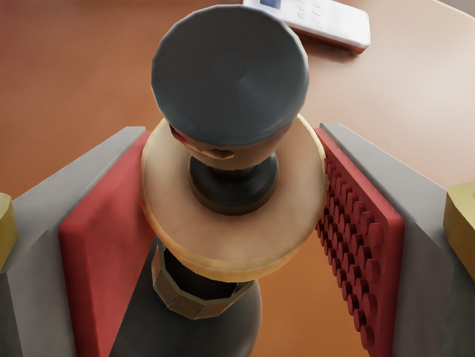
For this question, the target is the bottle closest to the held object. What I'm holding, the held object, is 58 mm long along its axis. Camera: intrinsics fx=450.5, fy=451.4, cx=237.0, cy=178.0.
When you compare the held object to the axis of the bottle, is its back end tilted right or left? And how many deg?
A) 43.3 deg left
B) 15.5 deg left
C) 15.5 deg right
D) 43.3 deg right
B
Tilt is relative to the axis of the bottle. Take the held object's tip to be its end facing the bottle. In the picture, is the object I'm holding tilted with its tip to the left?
No
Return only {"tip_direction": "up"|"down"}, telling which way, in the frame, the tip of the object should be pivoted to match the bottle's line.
{"tip_direction": "down"}
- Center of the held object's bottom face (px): [234, 203]
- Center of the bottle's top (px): [210, 252]
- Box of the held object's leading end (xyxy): [156, 131, 312, 283]
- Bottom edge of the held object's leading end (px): [234, 283]
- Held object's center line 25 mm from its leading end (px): [233, 166]
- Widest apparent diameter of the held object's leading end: 156 px
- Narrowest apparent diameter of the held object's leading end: 150 px
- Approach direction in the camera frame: [-0.27, 0.48, 0.83]
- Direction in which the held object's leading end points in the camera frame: [0.00, 0.32, 0.95]
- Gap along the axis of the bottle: 34 mm
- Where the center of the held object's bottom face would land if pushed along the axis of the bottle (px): [204, 253]
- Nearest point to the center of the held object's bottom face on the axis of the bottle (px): [241, 203]
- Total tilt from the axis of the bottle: 19.2 deg
